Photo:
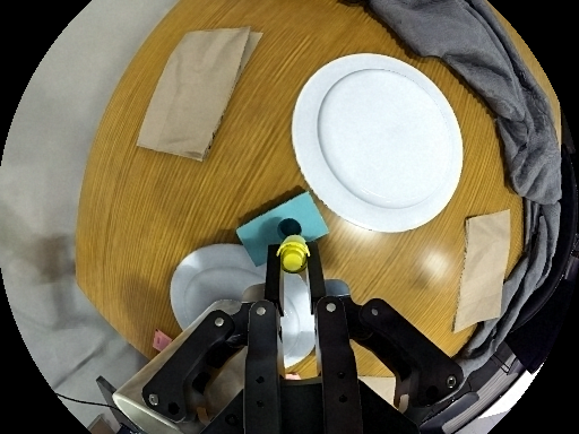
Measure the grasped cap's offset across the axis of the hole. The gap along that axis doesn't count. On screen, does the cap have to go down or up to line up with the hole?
Up
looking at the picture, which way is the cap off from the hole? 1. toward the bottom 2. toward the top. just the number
1
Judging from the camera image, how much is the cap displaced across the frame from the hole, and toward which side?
6.0 mm toward the right
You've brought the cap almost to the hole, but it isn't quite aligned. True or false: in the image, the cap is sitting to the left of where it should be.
False
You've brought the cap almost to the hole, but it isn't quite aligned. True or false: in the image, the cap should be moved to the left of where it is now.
True
